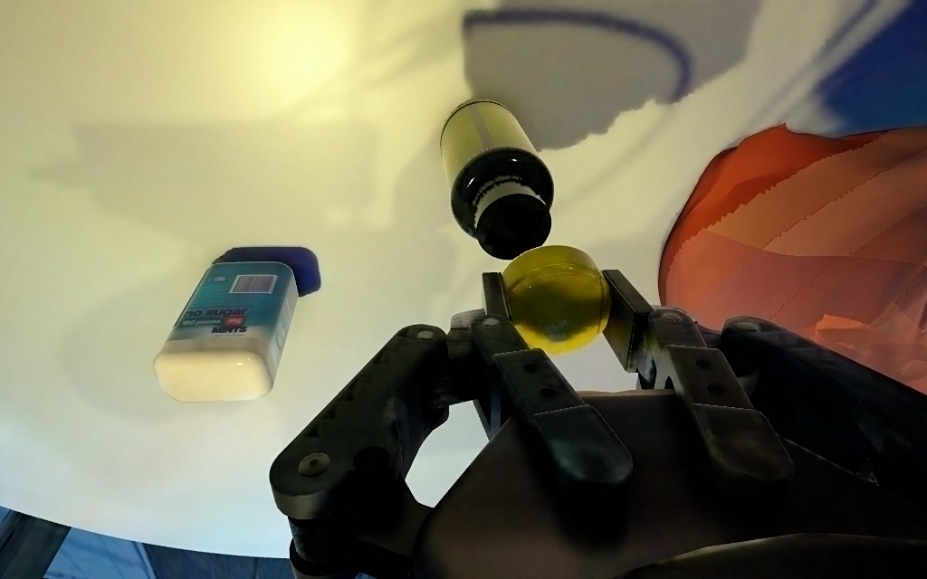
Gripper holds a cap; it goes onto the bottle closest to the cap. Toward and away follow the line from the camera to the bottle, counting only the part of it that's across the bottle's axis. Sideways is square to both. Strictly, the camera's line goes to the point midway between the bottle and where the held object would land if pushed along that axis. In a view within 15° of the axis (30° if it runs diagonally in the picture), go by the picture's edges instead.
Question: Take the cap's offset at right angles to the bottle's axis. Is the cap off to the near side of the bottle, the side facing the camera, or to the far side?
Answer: far

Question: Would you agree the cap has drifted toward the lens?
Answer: No

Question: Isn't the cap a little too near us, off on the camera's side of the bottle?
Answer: No

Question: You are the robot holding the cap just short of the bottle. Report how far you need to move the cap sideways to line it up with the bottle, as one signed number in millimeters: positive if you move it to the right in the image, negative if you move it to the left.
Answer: -3.9 mm

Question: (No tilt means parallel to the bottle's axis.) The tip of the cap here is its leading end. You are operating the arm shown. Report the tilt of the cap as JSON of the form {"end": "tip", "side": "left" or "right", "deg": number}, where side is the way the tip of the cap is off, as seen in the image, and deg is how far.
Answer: {"end": "tip", "side": "right", "deg": 4}

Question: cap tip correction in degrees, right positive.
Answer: -4

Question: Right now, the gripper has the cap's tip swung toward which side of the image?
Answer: Right
